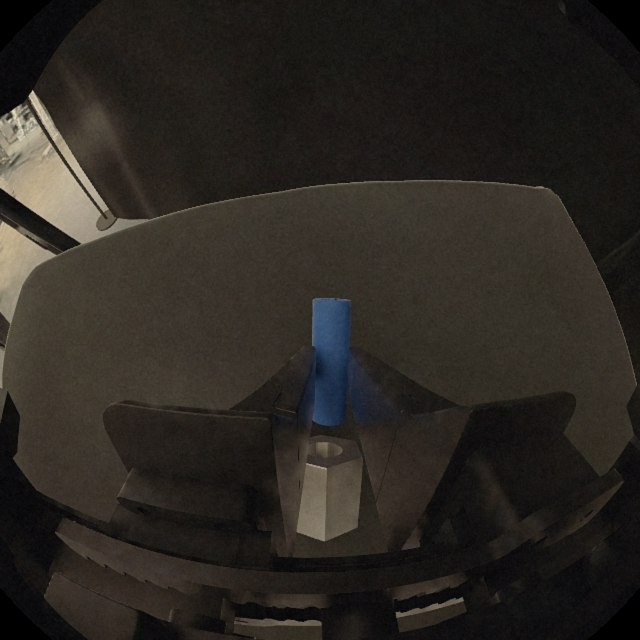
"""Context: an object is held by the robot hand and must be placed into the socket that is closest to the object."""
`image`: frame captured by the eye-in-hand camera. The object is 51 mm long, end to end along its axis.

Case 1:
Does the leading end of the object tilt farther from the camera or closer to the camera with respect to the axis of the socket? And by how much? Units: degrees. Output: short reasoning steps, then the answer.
If it were straight, the object would be seen about 71° from end-on
It's seen about 62° from end-on
Its tail end leans 71 - 62 = 9° closer to the camera, so its leading end points farther from the camera
Final answer: farther, 9°
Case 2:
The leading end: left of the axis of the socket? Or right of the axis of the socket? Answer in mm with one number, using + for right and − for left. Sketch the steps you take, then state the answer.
Leading end at [329, 419], socket at [323, 449]
Gap along the axis ≈ 14.8 mm
Pushed straight in, it lands at [328, 451]
Its miss has a component of 4.4 px right
Scale that way ≈ 2.29 px/mm
Offset = 4.4 / 2.29 = 1.9 mm
Final answer: 1.9
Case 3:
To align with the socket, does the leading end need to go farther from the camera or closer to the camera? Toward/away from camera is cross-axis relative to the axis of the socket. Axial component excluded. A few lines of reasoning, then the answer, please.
Leading end at [329, 419], socket at [323, 449]
Gap along the axis ≈ 14.8 mm
Pushed straight in, it lands at [328, 451]
Its miss has a component of 1.6 px closer to the camera
Scale that way ≈ 0.93 px/mm
Offset = 1.6 / 0.93 = 1.7 mm
Final answer: farther
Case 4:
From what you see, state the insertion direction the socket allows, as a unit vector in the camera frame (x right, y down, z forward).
[-0.02, 1.00, -0.02]
